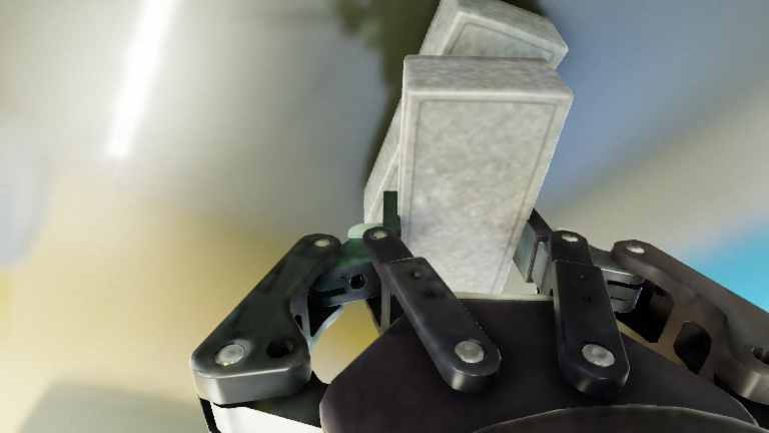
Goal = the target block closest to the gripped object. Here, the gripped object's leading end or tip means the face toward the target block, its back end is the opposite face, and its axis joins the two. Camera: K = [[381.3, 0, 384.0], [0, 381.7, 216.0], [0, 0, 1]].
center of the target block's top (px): (445, 155)
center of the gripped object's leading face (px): (450, 195)
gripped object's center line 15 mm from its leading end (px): (454, 217)
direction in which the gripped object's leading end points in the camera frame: [0.02, -0.68, 0.73]
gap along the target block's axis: 22 mm
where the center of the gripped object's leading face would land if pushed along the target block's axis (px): (444, 162)
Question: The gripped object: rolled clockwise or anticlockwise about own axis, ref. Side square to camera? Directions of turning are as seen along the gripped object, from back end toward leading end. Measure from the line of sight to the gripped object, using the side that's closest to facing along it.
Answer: clockwise
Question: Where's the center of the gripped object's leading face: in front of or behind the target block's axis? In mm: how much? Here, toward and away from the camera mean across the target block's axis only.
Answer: 4 mm behind
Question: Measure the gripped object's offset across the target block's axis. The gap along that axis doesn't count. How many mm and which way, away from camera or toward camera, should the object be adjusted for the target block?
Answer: 4 mm toward the camera.
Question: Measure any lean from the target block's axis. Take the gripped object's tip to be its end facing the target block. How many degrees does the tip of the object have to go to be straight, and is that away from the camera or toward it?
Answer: 6°, toward the camera
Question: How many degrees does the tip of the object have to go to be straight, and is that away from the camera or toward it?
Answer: 6°, toward the camera
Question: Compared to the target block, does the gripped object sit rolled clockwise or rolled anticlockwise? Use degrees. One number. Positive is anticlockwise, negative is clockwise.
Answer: 17
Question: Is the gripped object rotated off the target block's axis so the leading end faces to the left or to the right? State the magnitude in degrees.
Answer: 0°
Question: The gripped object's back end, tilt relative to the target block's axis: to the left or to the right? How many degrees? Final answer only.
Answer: 0°
